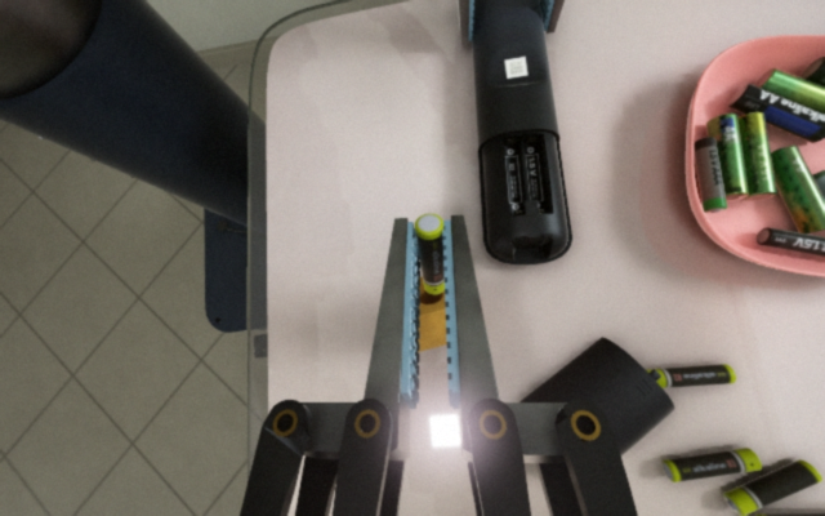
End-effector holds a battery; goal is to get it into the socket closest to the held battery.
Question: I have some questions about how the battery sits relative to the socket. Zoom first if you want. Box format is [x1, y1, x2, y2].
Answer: [370, 180, 500, 310]
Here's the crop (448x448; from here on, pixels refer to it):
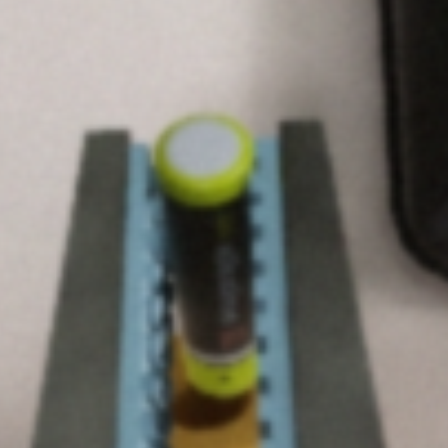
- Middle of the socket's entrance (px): [203, 391]
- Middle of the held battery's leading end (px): [224, 368]
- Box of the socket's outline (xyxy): [155, 355, 252, 430]
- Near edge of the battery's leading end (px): [227, 401]
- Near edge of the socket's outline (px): [206, 430]
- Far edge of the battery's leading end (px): [221, 336]
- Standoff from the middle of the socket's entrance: 4.6 mm
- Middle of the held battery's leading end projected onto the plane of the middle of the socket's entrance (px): [225, 390]
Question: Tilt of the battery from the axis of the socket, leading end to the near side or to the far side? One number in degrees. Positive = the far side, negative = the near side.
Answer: +10.7
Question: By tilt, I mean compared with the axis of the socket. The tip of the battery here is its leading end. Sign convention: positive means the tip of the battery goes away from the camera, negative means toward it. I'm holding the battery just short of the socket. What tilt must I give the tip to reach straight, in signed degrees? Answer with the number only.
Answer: -10.7
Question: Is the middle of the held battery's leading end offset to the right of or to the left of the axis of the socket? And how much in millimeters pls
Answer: Right, 3.0 mm
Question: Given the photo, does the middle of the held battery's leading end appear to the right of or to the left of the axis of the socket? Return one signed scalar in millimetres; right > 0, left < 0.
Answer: +3.0
